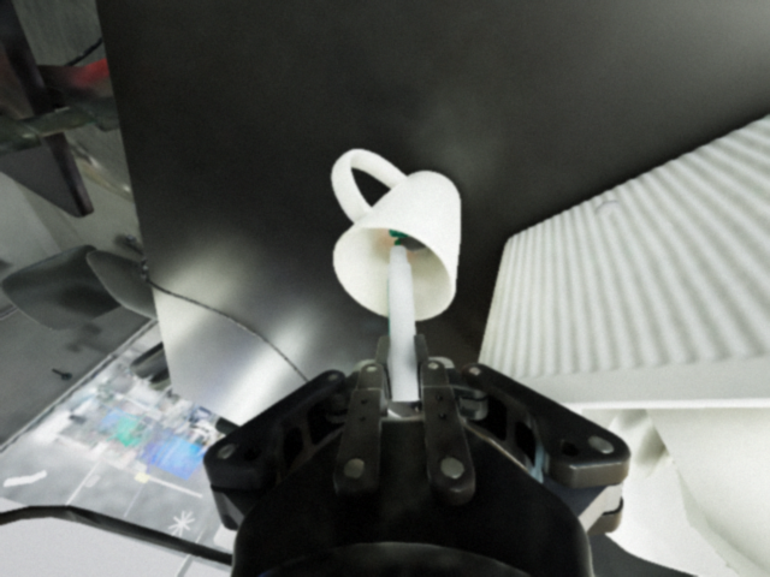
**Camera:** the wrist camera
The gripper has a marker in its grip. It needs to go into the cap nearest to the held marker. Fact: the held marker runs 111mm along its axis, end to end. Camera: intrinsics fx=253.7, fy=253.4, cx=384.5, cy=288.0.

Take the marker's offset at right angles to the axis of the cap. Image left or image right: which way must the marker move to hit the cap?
Image right

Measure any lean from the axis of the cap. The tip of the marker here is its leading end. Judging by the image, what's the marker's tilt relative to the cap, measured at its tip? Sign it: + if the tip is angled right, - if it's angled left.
-4°

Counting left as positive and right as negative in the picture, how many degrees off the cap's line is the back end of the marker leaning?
-4°

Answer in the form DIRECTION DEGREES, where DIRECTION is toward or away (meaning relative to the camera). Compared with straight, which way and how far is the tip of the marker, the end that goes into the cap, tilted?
away 15

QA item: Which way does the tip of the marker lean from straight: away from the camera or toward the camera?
The tip leans 15° away from the camera.
